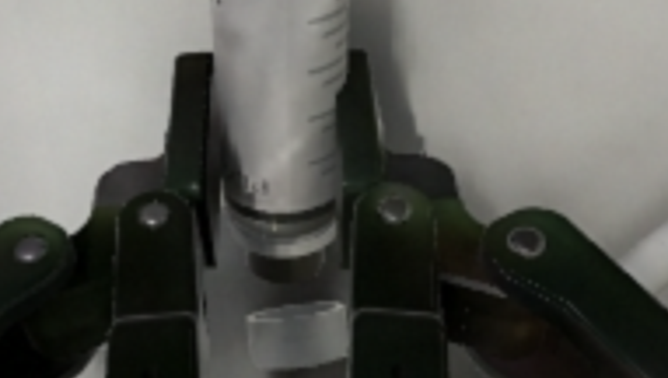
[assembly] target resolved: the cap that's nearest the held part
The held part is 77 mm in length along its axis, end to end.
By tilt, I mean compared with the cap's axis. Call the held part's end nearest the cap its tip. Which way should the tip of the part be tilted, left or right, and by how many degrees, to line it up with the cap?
Right, 6 degrees
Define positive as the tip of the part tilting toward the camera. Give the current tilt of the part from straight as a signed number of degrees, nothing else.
-34
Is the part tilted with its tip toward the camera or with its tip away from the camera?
It's tilted 34° with its tip away from the camera.
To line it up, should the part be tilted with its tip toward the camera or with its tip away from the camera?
Tilt it 34° with its tip toward the camera.
